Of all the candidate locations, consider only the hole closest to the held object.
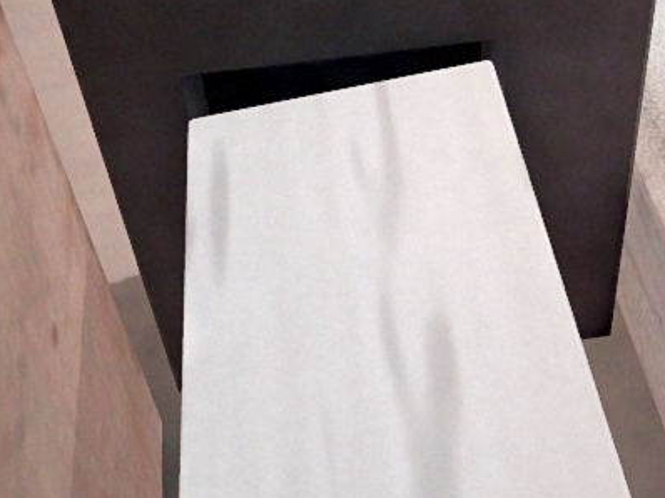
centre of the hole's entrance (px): (350, 118)
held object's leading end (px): (351, 135)
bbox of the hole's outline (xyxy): [179, 38, 505, 191]
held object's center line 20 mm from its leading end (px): (367, 249)
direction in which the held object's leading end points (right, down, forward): [-0.12, -0.65, 0.75]
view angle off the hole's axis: 42°
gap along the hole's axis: 3.9 mm
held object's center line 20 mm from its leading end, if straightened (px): (364, 242)
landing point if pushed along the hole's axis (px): (349, 117)

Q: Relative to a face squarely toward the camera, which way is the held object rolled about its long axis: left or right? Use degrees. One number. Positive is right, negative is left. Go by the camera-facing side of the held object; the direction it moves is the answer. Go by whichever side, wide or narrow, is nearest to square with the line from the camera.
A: -4

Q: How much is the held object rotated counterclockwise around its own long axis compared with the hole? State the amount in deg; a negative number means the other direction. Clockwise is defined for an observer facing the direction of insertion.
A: 6

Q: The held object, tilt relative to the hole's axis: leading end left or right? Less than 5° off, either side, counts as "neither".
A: neither

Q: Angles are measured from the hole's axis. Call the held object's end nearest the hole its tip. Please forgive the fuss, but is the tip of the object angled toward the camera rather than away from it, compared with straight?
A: Yes

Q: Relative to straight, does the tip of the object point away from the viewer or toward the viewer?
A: toward
